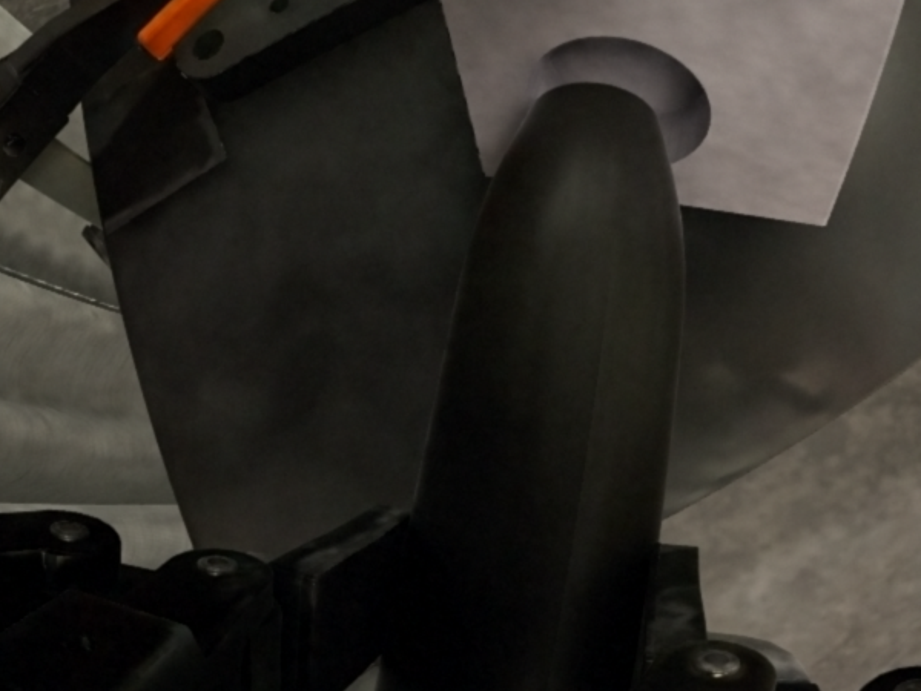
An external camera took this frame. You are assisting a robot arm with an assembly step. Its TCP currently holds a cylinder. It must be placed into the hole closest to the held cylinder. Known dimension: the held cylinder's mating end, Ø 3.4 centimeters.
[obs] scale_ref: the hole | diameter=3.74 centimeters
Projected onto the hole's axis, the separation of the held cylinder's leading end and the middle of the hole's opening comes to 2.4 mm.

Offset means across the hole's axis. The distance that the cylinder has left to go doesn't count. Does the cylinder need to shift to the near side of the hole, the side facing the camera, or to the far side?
near

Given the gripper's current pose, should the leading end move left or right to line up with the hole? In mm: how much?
Right, 4 mm

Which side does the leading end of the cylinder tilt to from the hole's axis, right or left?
Left

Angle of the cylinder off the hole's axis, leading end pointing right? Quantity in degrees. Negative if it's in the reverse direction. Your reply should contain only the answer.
-6.4

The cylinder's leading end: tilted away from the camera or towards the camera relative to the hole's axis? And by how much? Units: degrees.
Towards, 7.4°

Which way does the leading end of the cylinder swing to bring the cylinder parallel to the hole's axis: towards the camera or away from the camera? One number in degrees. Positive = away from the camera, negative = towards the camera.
7.4
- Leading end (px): (595, 116)
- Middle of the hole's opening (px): (617, 108)
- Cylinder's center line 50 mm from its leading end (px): (560, 369)
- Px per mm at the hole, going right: 5.1
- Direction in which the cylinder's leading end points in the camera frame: [0.18, -0.88, 0.44]
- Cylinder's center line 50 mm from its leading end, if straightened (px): (530, 351)
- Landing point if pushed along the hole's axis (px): (597, 107)
